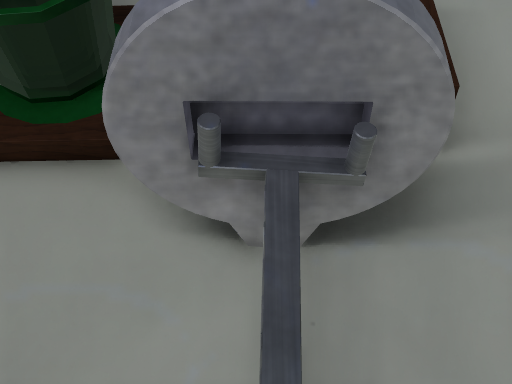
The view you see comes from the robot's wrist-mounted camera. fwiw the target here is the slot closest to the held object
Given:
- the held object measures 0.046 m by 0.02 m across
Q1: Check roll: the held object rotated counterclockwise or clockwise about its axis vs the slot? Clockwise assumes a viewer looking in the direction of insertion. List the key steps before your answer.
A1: Across its leading end, its midline runs from (199, 137) to (368, 147)
Matched to the slot, that would run from (199, 140) to (369, 143)
So it's rolled about 4° clockwise
So: Clockwise
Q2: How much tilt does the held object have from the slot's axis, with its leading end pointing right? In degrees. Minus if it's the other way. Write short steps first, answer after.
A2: Leading end at (284, 142)
50 mm back along its center line: (283, 311)
If it were straight, that would be at (286, 311)
The difference has a component of 3.4 px left
At about 4.53 px/mm, that's 3.4 / 4.53 = 0.8 mm
Its rear end leans asin(0.8 / 50) = 1° that way, so its leading end points right
So: 1
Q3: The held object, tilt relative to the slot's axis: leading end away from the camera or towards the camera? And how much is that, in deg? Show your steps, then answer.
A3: If it were straight, the held object would be seen about 48° from end-on
It's seen about 48° from end-on
Its rear end leans 48 - 48 = 0°
So: 0°
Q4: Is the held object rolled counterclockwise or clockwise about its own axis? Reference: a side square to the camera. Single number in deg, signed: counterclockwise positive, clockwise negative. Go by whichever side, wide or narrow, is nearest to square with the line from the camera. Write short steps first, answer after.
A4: Across its leading end, its midline runs from (199, 137) to (368, 147)
Square to the camera, that would run from (199, 142) to (369, 142)
So it's rolled about 5° clockwise
So: -5
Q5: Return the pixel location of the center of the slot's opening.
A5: (276, 132)
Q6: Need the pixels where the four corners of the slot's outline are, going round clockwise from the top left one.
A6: (182, 100), (373, 101), (361, 160), (191, 159)
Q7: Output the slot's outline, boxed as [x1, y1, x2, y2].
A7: [182, 100, 373, 160]
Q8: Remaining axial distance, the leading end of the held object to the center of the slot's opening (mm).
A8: 3.6 mm
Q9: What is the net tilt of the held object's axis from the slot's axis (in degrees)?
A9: 1
